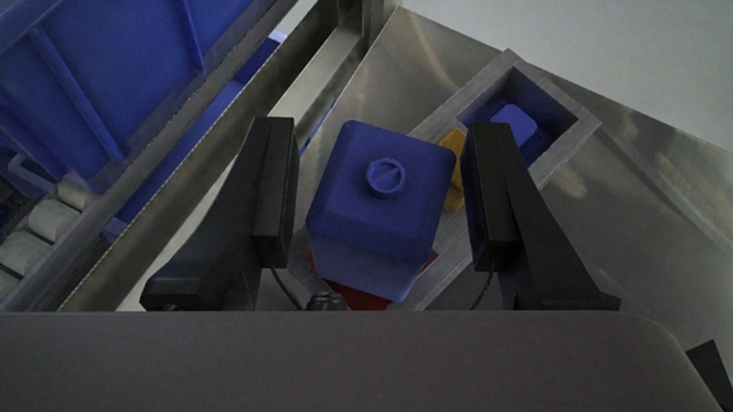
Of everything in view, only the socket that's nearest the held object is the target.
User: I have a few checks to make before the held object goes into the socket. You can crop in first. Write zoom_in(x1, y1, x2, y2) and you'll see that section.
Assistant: zoom_in(220, 110, 490, 380)
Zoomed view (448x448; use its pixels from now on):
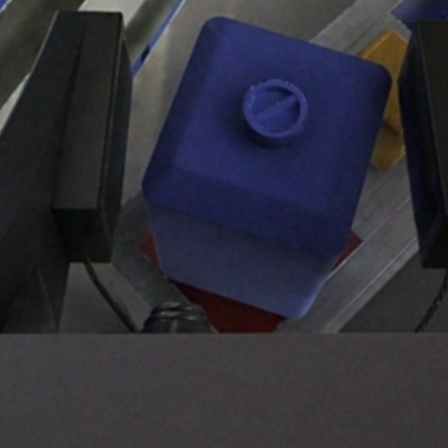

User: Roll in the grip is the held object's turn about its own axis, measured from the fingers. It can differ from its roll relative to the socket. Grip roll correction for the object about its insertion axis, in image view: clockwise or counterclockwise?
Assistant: counterclockwise

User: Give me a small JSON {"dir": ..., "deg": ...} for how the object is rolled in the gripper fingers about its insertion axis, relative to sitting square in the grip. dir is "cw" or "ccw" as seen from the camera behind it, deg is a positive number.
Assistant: {"dir": "cw", "deg": 17}

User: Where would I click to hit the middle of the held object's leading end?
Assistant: [253, 223]

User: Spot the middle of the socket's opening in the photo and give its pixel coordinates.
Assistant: [248, 241]

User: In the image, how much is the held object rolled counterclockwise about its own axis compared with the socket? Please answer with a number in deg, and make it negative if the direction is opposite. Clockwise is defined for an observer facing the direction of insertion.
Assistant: 28

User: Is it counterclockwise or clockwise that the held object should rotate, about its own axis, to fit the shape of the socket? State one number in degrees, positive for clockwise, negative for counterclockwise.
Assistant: 28

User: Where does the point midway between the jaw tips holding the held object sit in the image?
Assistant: [267, 47]

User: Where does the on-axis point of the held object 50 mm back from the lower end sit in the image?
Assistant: [265, 160]

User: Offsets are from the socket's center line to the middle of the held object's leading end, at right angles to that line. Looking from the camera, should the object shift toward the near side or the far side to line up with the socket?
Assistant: Near side

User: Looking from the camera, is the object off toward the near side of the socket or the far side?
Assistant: Far side

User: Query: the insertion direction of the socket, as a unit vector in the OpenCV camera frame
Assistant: [-0.03, 0.35, 0.94]

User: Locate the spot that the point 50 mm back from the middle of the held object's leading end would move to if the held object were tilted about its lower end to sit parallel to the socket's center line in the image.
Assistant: [263, 161]

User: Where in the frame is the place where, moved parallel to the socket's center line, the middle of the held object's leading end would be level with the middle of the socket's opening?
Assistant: [253, 225]

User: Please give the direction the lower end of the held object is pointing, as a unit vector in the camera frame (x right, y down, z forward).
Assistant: [-0.04, 0.36, 0.93]

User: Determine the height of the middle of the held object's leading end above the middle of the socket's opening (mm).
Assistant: 2.4 mm
